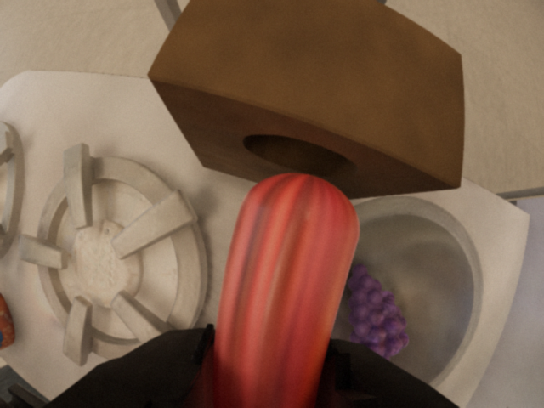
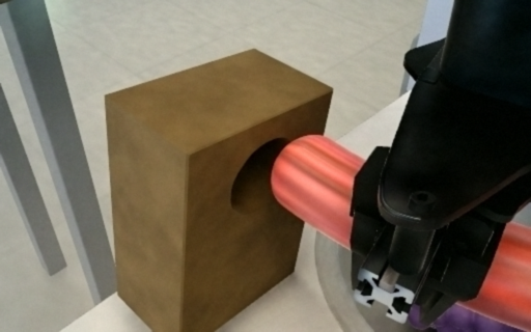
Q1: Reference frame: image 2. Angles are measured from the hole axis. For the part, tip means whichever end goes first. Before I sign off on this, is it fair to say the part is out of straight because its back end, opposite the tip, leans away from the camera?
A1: Yes
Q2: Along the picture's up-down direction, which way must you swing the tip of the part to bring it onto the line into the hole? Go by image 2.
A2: Upward
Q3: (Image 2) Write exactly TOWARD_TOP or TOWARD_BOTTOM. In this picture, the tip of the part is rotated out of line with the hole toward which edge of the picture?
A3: TOWARD_BOTTOM
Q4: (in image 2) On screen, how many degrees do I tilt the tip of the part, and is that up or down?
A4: 9°, up
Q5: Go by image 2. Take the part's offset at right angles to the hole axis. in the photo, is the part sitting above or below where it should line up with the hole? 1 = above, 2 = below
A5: 1
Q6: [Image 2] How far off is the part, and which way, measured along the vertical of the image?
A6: 6 mm toward the top
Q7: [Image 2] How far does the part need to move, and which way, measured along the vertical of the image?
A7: 6 mm toward the bottom
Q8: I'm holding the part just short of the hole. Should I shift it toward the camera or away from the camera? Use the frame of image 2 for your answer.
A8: I should shift it away from the camera.
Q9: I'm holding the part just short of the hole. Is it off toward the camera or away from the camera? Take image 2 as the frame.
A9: It's off toward the camera.
